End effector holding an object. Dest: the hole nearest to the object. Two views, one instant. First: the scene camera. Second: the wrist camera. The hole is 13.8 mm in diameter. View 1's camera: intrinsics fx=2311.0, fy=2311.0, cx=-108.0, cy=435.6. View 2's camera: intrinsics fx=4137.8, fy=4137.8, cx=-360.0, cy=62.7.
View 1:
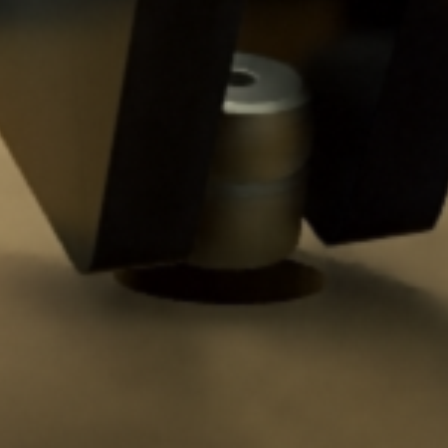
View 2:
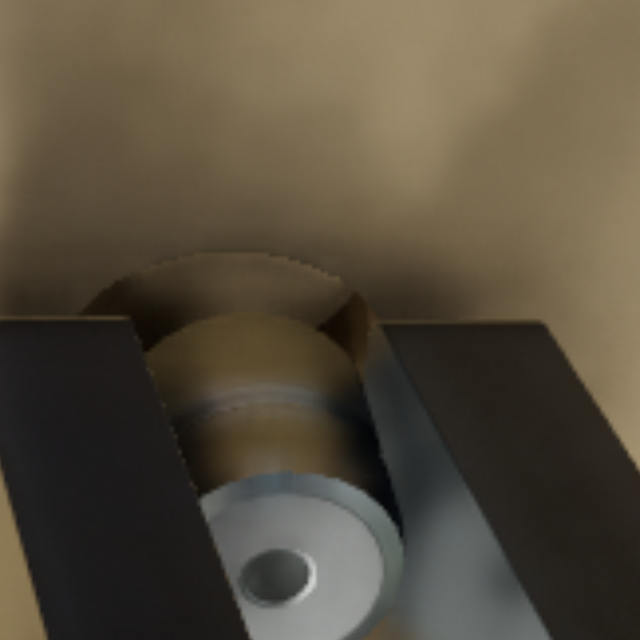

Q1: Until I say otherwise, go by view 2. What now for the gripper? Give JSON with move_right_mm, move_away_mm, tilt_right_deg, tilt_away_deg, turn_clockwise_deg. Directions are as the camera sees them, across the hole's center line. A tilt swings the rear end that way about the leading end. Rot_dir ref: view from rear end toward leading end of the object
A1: {"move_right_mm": -0.5, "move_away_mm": 0.2, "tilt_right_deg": -4, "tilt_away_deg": 12, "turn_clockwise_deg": 0}
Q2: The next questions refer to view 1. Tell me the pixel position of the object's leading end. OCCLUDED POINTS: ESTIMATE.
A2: [216, 235]
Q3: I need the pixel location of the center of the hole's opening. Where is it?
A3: [219, 276]
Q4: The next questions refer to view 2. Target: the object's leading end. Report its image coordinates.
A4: [237, 412]
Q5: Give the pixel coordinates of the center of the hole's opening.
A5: [220, 366]
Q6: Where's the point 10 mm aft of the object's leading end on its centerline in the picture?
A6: [274, 563]
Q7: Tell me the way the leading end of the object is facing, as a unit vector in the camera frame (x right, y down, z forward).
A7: [-0.02, -0.52, 0.85]
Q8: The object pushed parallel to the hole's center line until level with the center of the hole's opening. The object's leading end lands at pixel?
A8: [232, 361]
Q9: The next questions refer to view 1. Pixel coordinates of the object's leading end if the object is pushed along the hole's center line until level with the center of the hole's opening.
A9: [214, 277]
